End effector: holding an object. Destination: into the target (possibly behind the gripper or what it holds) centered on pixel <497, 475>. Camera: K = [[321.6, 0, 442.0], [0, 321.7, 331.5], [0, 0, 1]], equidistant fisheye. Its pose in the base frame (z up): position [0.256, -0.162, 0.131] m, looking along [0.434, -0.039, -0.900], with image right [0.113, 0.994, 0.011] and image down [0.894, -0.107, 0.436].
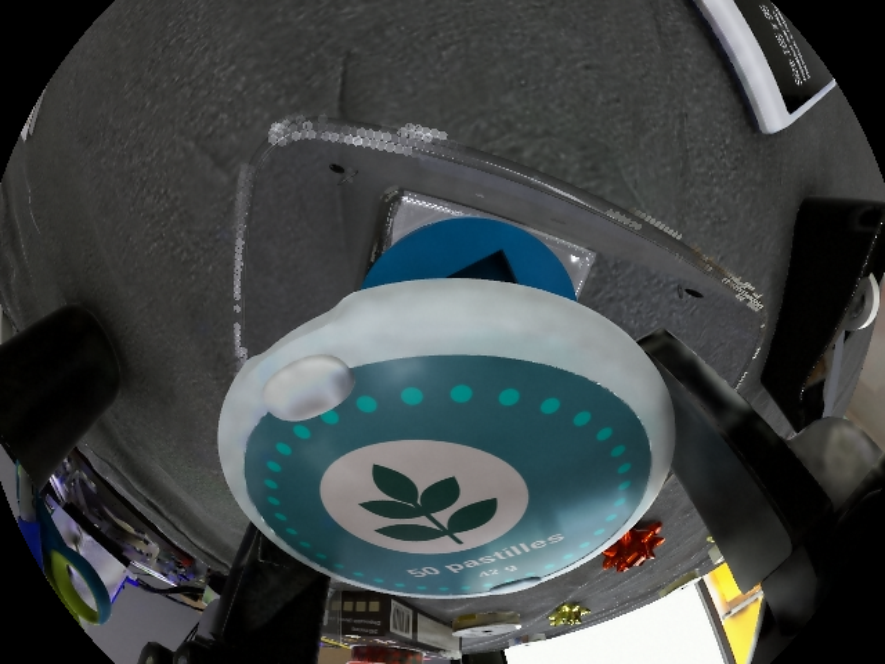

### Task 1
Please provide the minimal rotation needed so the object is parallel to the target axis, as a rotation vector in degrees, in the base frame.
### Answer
[0, 0, 0]
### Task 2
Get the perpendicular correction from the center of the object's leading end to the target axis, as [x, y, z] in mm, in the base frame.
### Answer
[2.4, 9.2, 0.0]
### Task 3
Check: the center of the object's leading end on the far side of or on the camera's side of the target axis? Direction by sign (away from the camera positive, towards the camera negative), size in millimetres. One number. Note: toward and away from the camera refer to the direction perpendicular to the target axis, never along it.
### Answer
-2.5
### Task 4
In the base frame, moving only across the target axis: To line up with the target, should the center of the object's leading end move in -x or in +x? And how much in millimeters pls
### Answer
+x, 2.4 mm
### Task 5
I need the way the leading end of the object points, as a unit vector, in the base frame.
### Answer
[0.01, 0.00, -1.00]
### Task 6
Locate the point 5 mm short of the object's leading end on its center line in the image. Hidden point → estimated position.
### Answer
(449, 532)
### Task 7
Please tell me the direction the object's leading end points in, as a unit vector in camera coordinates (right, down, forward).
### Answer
[-0.01, -0.43, 0.90]
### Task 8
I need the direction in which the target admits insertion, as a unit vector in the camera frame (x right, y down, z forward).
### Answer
[-0.01, -0.44, 0.90]
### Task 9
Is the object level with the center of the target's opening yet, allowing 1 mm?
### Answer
no
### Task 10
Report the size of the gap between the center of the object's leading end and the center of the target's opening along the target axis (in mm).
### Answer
8.0 mm
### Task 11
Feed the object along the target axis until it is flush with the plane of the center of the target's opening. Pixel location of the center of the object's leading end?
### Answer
(447, 472)
